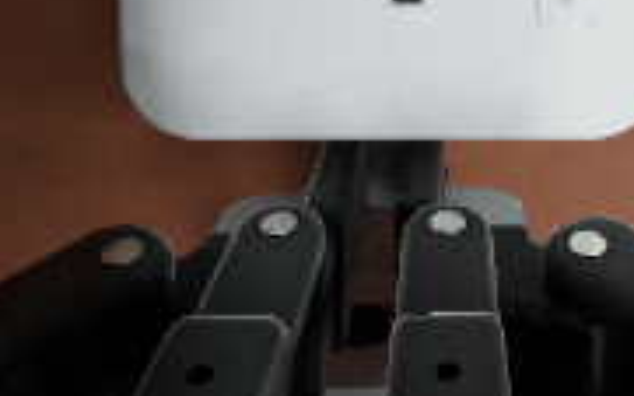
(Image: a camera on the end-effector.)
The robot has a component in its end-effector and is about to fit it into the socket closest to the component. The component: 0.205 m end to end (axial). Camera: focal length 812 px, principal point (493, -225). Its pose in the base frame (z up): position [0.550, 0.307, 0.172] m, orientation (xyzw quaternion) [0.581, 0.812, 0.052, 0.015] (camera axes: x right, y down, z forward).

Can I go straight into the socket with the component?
No. Shift the component 4.5 mm left and 4.5 mm to the near side. Then slide it straight in.
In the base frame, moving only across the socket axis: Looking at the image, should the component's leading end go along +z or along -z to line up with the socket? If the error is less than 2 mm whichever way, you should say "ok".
+z
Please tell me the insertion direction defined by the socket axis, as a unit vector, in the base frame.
[0.96, 0.29, 0.00]
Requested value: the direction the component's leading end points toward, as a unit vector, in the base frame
[0.95, 0.31, -0.01]
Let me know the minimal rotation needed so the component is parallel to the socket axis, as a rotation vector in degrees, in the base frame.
[0, -1, -1]
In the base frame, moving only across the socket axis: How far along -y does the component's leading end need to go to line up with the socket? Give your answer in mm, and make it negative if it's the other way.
3.8
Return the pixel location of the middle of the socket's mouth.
(360, 324)
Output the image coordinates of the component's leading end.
(388, 194)
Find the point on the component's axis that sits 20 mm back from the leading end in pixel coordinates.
(388, 88)
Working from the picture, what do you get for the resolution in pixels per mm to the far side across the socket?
4.4
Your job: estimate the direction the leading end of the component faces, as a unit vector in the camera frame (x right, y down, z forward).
[-0.02, 0.99, 0.11]
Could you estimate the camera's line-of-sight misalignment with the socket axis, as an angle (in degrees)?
50
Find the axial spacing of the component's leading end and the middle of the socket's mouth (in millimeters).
21.3
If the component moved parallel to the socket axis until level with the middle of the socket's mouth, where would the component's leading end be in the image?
(386, 304)
